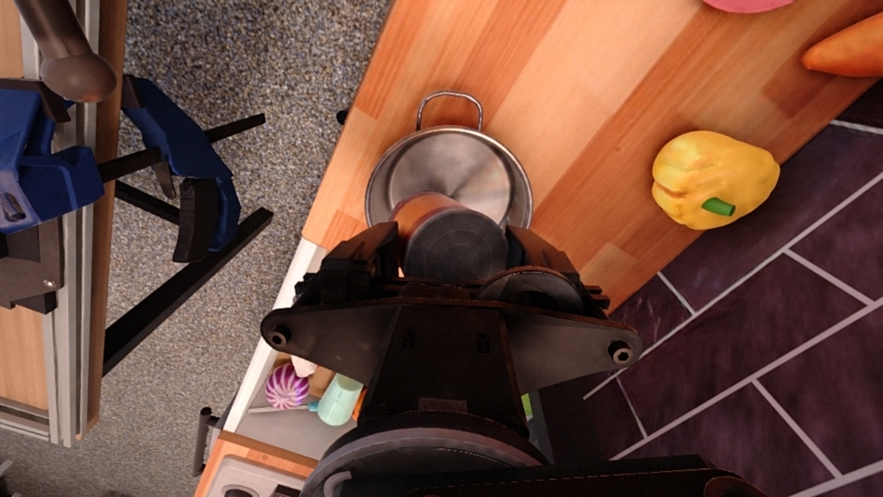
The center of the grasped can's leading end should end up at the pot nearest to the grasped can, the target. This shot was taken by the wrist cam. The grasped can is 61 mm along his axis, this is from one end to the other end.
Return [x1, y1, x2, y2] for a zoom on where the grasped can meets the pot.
[200, 80, 600, 480]
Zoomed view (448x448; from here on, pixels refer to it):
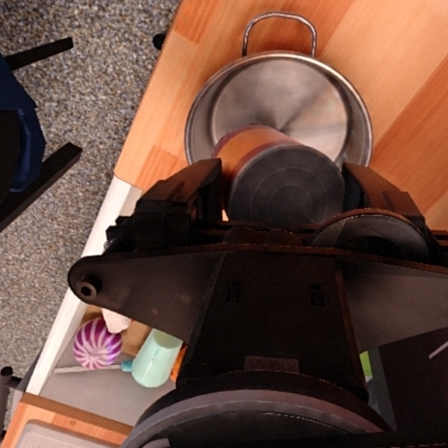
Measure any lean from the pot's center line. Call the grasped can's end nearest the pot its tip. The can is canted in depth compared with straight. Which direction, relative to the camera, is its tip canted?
Away from the camera
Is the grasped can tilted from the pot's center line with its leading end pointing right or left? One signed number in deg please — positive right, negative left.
-15.7
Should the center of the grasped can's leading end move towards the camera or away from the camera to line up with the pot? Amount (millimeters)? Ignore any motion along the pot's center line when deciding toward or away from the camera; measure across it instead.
6.2 mm towards
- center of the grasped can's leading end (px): [252, 167]
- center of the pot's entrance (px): [277, 150]
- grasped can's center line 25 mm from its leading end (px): [264, 180]
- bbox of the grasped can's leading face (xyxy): [208, 123, 294, 208]
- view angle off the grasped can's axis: 18.2°
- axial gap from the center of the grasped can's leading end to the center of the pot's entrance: 10.1 mm
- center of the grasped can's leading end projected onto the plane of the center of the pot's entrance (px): [254, 158]
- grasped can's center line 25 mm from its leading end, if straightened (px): [248, 193]
